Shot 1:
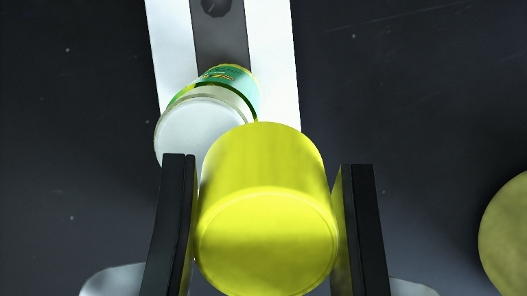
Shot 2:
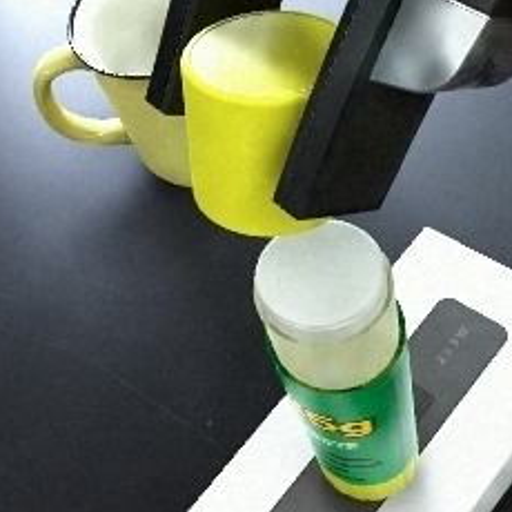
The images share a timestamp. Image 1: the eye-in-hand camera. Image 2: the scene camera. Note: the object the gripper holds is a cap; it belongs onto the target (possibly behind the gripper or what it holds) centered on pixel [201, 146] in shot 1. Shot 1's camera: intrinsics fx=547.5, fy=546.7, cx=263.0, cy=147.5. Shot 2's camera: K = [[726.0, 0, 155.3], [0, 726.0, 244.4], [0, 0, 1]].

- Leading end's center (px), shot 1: (262, 176)
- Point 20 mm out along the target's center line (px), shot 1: (191, 165)
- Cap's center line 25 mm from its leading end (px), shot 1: (266, 238)
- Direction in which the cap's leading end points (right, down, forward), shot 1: [-0.03, -0.47, 0.88]
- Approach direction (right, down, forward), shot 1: [0.00, -0.21, 0.98]
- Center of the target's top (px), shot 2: (317, 271)
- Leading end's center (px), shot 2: (270, 183)
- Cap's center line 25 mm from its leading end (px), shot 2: (269, 71)
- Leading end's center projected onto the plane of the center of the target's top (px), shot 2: (278, 209)
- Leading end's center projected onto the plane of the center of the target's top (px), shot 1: (263, 167)
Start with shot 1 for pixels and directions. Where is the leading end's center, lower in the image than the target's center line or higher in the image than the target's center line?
Lower
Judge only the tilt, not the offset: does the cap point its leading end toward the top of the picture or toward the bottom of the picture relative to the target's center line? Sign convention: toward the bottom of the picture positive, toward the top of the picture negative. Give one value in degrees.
-16
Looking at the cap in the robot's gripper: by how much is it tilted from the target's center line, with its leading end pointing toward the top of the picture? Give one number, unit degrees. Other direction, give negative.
16
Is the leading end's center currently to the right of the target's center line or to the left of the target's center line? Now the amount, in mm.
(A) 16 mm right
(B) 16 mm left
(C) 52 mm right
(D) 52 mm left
A
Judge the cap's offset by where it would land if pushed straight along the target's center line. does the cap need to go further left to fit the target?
yes
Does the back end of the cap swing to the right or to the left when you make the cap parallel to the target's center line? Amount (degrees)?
Left, 2°
